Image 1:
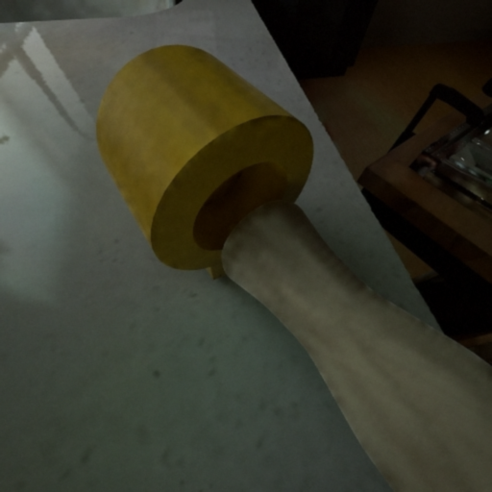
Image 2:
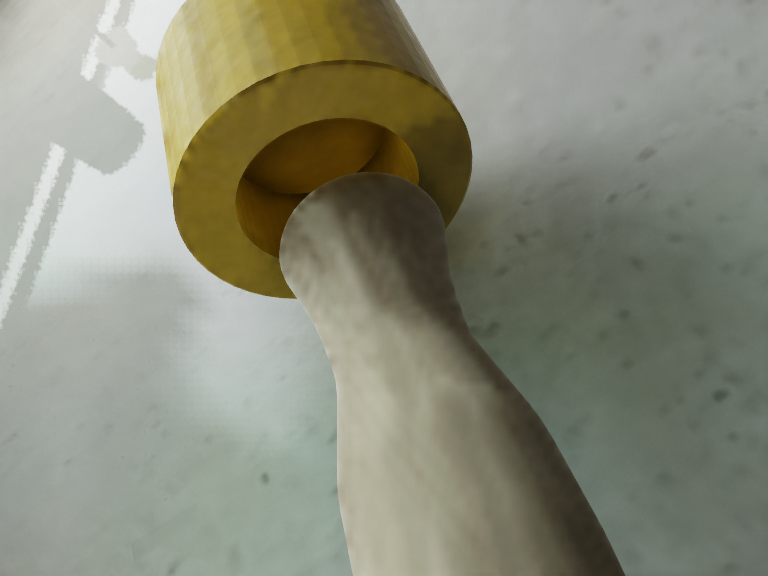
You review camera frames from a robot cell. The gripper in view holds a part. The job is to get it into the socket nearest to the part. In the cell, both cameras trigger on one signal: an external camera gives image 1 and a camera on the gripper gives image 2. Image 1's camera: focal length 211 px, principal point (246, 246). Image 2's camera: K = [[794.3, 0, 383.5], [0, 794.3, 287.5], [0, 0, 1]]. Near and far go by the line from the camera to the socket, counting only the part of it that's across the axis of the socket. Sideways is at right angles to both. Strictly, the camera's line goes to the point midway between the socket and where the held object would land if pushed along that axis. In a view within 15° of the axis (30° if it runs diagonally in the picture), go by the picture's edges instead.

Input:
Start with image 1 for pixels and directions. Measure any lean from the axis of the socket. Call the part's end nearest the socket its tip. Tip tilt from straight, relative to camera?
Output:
4° away from the camera.
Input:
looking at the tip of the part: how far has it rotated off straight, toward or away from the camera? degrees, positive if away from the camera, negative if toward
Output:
+4°
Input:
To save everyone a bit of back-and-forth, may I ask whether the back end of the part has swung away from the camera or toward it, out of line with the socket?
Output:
Toward
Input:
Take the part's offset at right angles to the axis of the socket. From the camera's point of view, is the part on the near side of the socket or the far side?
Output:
The far side.
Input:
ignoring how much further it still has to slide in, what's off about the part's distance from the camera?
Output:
it's too far
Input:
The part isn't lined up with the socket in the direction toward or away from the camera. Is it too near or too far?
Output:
Too far
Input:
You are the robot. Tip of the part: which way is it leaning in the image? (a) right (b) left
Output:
b
